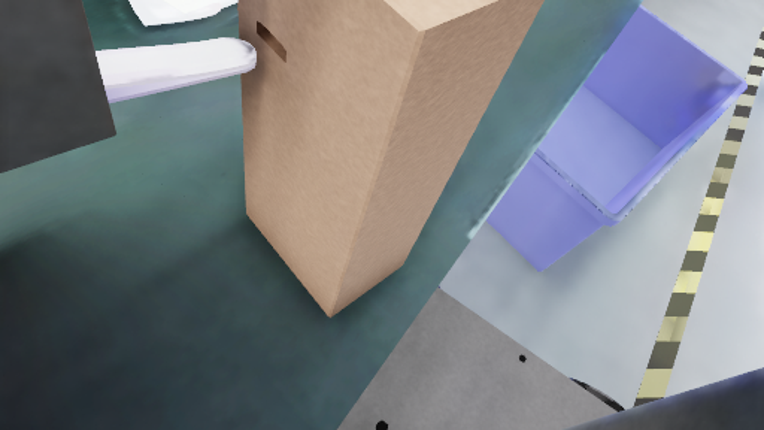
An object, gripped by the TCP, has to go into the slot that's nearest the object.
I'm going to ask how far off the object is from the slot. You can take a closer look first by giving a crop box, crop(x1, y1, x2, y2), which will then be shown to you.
crop(110, 0, 320, 210)
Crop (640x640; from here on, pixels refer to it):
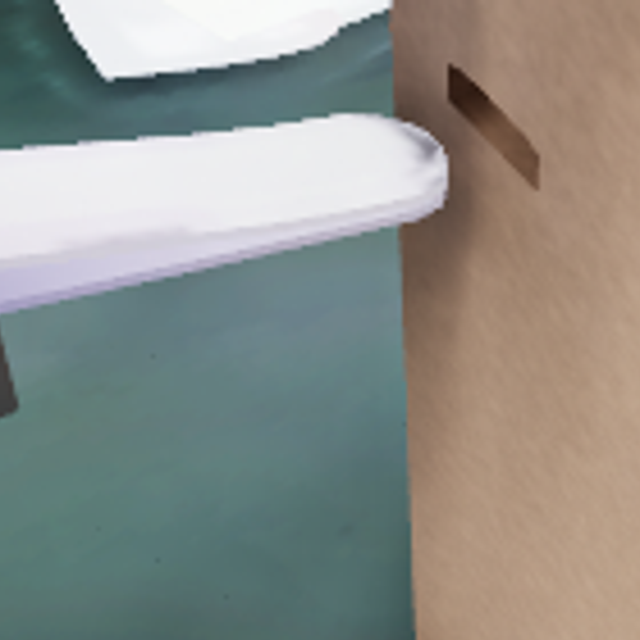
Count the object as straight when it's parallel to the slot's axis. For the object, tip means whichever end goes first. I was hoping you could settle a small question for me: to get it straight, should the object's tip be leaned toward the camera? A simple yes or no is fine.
Yes
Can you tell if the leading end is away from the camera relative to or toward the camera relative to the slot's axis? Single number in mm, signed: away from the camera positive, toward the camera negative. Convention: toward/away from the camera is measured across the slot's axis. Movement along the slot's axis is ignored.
7.9
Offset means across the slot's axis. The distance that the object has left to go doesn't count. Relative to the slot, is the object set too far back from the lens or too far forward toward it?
Too far back from the lens, 7.9 mm.
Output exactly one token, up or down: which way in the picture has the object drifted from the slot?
down
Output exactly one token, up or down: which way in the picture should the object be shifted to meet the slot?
up
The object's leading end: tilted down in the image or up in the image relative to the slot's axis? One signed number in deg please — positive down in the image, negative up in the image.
8
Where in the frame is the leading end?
(433, 154)
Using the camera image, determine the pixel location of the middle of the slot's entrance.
(492, 123)
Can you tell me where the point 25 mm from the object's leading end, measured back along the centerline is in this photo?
(107, 207)
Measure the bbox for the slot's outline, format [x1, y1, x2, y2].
[447, 65, 538, 189]
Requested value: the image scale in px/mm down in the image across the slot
14.9
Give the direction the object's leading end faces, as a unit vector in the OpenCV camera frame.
[0.68, -0.36, 0.64]
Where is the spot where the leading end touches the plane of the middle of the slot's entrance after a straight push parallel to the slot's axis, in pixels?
(452, 147)
